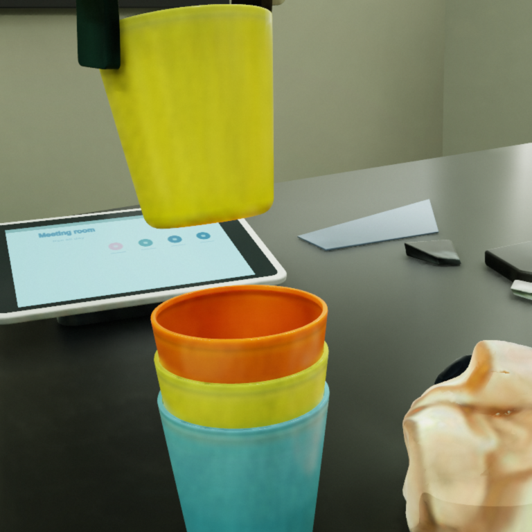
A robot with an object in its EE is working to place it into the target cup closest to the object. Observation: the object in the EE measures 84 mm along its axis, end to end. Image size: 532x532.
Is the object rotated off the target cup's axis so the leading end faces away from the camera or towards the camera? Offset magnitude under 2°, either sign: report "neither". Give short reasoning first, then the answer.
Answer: If it were straight, the object would be seen about 78° from end-on
It's seen about 87° from end-on
Its tail end leans 87 - 78 = 9° away from the camera, so its leading end points towards the camera
Answer: Towards

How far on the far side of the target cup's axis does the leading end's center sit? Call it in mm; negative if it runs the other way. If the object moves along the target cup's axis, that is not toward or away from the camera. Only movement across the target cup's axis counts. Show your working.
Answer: Leading end at (210, 221), target cup at (239, 309)
Gap along the axis ≈ 38.3 mm
Pushed straight in, it lands at (215, 304)
Its miss has a component of 6.8 px away from the camera
Scale that way ≈ 0.69 px/mm
Offset = 6.8 / 0.69 = 9.9 mm
Answer: 9.9

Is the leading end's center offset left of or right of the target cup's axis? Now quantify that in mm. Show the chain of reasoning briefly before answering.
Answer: Leading end at (210, 221), target cup at (239, 309)
Gap along the axis ≈ 38.3 mm
Pushed straight in, it lands at (215, 304)
Its miss has a component of 23.3 px left
Scale that way ≈ 2.24 px/mm
Offset = 23.3 / 2.24 = 10.4 mm
Answer: Left, 10.4 mm

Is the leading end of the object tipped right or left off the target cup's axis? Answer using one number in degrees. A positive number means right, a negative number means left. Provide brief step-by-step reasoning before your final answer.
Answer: Leading end at (210, 221)
50 mm back along its center line: (193, 106)
If it were straight, that would be at (204, 105)
The difference has a component of 10.6 px left
At about 2.35 px/mm, that's 10.6 / 2.35 = 4.5 mm
Its tail end leans asin(4.5 / 50) = 5° that way, so its leading end points right
Answer: 5

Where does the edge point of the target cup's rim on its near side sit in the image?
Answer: (242, 338)

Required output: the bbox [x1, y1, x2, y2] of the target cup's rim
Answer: [155, 285, 321, 338]

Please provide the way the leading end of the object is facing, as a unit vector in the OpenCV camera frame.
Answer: [0.14, 0.98, 0.12]

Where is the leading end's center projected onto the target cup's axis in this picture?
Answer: (235, 224)
